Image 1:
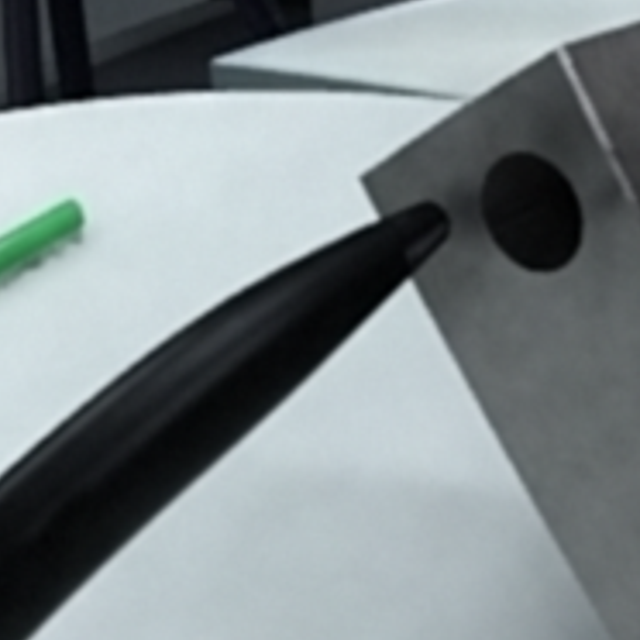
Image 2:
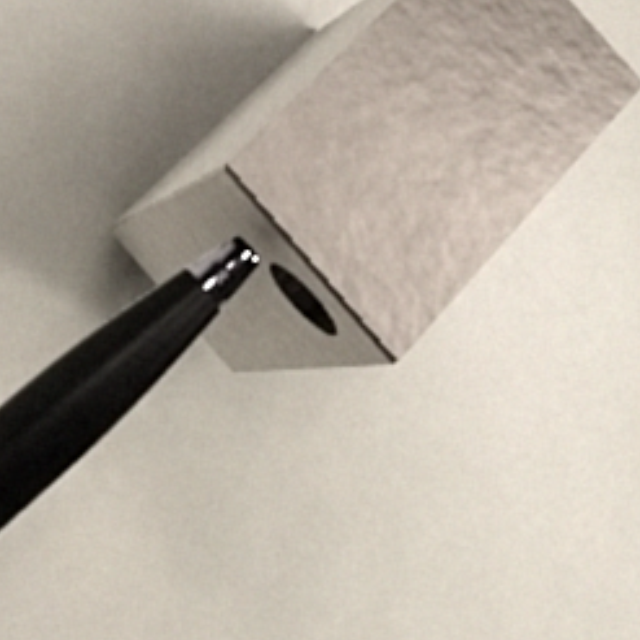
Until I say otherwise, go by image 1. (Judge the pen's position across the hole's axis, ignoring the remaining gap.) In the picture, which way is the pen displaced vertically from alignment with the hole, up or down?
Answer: Up

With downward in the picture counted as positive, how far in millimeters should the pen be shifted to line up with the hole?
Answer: +2.9 mm

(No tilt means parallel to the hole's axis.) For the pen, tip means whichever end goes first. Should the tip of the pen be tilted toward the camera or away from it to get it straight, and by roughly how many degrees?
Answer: Away from the camera, 3°

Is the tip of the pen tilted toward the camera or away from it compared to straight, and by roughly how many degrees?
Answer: Toward the camera, 3°

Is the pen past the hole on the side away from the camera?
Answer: Yes

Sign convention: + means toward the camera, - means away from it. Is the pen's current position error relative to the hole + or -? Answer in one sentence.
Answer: The error is -.

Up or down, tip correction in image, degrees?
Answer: Down 5°
